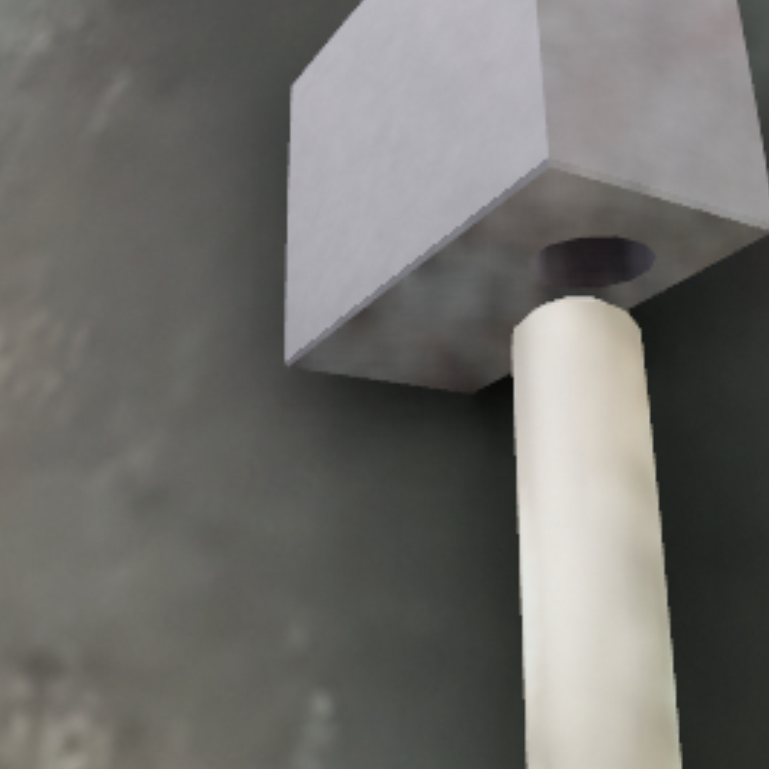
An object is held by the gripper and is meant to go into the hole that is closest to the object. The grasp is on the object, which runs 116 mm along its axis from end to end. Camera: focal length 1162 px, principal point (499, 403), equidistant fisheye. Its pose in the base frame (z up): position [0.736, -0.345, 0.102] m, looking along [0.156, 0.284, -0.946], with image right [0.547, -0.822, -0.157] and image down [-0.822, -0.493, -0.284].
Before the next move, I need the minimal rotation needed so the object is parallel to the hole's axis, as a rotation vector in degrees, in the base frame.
[8, -11, -1]

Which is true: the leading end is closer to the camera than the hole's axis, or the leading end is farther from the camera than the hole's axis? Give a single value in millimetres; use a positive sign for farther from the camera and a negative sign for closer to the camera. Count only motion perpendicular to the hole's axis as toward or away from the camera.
-7.3

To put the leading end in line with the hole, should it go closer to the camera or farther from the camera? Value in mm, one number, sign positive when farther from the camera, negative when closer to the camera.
7.3

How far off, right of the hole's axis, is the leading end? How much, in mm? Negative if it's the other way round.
-1.8

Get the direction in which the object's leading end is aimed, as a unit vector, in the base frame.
[0.77, 0.59, -0.23]

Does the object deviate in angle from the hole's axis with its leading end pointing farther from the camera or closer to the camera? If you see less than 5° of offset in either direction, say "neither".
farther

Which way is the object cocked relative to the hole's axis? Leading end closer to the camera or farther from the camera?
farther

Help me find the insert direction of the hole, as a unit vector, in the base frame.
[0.80, 0.59, 0.00]
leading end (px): (574, 324)
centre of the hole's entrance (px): (591, 263)
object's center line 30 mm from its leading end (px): (599, 699)
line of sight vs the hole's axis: 66.3°
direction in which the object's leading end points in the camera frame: [-0.03, -0.86, 0.51]

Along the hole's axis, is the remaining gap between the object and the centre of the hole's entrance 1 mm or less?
no
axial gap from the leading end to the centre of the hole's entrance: 8.3 mm
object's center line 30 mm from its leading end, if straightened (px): (601, 714)
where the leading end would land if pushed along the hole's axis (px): (567, 229)
